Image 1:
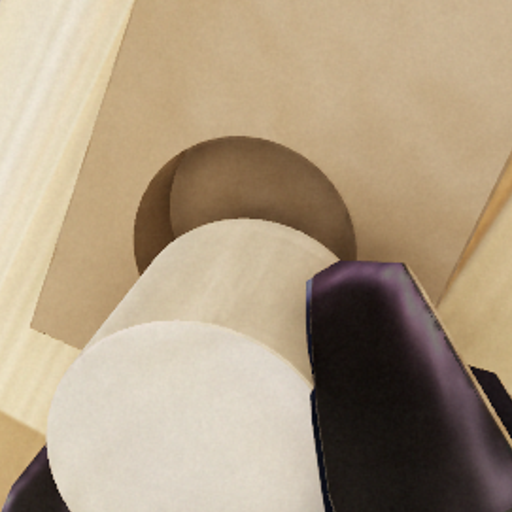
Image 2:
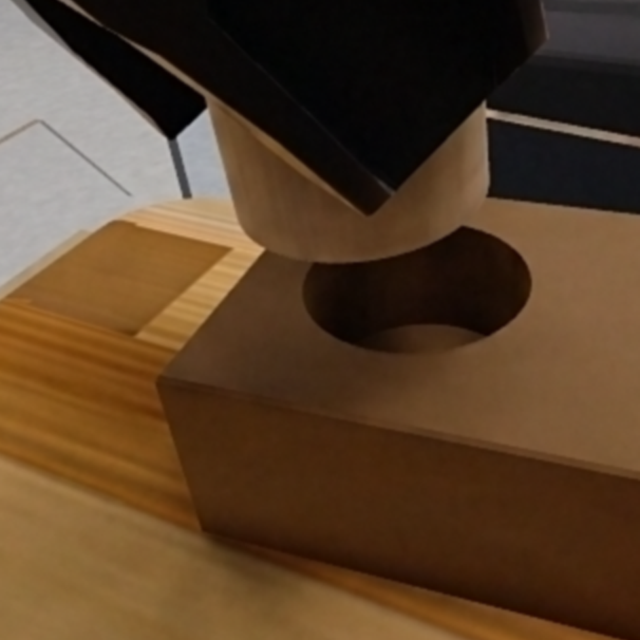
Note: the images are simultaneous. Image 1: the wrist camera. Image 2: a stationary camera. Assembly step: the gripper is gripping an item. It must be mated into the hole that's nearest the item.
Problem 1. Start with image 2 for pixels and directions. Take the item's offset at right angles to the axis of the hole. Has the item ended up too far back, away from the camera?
No
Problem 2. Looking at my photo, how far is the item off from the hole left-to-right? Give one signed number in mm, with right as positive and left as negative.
-5.5 mm
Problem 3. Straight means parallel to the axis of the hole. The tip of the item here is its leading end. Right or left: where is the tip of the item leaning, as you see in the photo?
right
